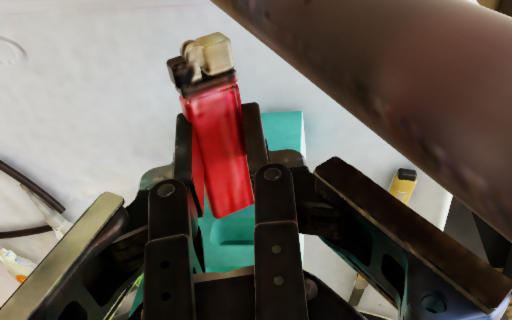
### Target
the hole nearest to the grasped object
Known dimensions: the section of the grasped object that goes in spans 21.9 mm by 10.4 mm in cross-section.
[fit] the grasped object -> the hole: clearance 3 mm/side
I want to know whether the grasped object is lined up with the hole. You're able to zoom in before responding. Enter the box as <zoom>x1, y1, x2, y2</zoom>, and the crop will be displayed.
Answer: <zoom>100, 40, 380, 320</zoom>
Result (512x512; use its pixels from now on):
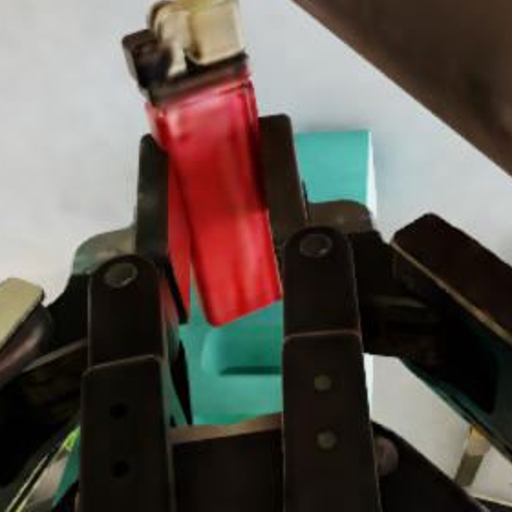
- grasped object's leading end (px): (244, 306)
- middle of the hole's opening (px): (256, 349)
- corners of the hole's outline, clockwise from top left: (208, 326), (313, 324), (308, 374), (196, 376)
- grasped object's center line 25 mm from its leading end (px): (224, 225)
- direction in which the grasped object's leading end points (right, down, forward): [0.16, 0.80, 0.58]
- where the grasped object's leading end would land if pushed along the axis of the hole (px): (252, 338)
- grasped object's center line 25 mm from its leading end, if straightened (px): (226, 229)
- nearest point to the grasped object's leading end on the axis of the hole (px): (248, 318)
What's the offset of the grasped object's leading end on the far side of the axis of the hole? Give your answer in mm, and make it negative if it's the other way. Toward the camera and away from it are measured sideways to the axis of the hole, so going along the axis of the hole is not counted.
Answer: +4.1
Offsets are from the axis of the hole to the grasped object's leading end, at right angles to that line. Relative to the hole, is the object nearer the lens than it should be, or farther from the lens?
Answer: Farther
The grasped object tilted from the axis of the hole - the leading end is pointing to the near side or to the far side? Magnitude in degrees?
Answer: 4 deg to the near side
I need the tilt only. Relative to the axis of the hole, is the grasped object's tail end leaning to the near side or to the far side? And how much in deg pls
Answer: 4 deg to the far side
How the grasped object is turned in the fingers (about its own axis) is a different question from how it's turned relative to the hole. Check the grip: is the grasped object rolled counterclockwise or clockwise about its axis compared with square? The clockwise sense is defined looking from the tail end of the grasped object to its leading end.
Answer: counterclockwise
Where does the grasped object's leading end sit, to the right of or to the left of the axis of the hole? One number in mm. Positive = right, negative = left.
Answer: -0.2
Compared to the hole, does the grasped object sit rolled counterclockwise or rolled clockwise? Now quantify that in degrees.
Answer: 32 deg counterclockwise
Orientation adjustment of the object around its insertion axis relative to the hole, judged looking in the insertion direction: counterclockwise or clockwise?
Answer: clockwise
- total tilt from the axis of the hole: 4 deg
